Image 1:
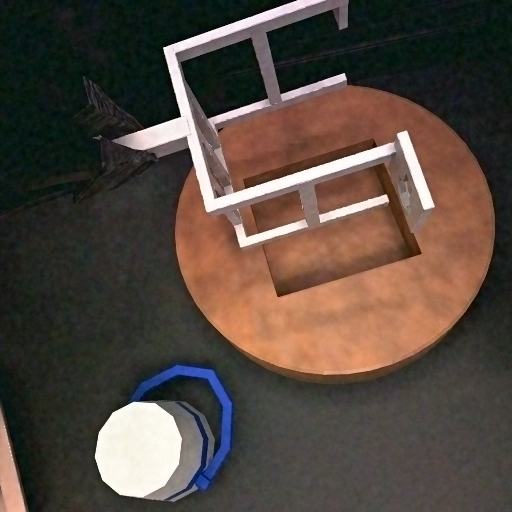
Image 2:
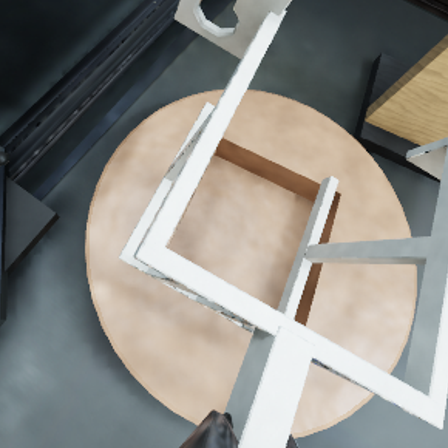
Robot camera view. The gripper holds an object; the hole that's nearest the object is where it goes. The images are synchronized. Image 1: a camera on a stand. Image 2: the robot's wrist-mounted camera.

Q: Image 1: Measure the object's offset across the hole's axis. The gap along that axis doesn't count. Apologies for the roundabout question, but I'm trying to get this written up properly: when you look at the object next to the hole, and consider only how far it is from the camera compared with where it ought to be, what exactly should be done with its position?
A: Move it closer to the camera
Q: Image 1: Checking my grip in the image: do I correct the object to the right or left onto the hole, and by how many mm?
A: Right, 13.7 mm
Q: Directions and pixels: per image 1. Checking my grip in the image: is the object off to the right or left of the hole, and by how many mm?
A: Left, 13.7 mm
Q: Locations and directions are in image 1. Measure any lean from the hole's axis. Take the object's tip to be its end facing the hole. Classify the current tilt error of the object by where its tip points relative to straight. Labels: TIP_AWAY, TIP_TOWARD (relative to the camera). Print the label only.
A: TIP_AWAY
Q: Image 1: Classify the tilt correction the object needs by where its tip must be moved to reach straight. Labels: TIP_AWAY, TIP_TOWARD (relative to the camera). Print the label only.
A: TIP_TOWARD
